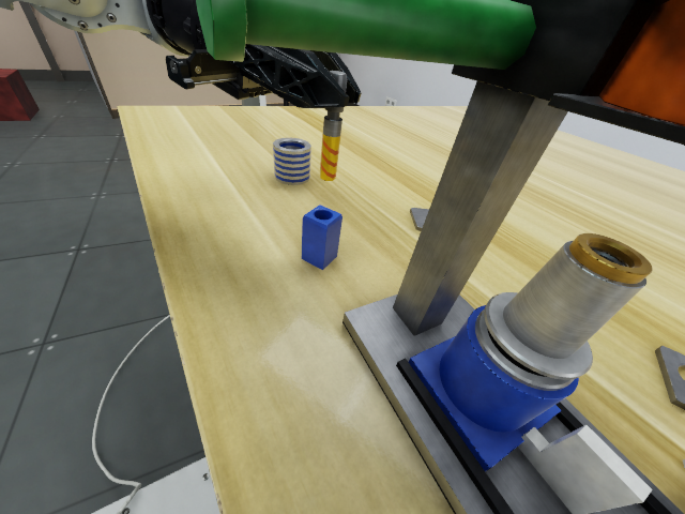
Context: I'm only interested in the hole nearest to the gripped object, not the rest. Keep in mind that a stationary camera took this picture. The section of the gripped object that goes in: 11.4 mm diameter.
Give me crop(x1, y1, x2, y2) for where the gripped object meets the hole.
crop(260, 110, 420, 270)
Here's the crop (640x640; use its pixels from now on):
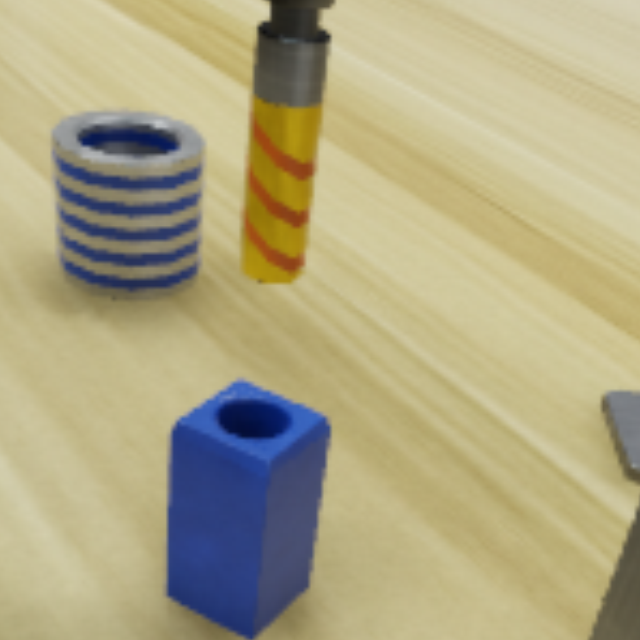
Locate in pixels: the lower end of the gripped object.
(270, 270)
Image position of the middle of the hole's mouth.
(253, 417)
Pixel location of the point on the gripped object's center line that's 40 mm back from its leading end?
(293, 38)
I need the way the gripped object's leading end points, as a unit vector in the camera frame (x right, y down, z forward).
[-0.13, 0.74, 0.66]
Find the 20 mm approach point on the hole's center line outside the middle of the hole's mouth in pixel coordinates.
(260, 328)
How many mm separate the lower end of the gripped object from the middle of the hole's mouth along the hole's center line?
31.1 mm
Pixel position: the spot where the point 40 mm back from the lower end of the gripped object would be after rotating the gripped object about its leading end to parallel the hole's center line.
(291, 37)
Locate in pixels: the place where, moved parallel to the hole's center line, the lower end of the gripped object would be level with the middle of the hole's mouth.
(258, 413)
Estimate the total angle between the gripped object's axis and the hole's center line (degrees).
0.8 deg
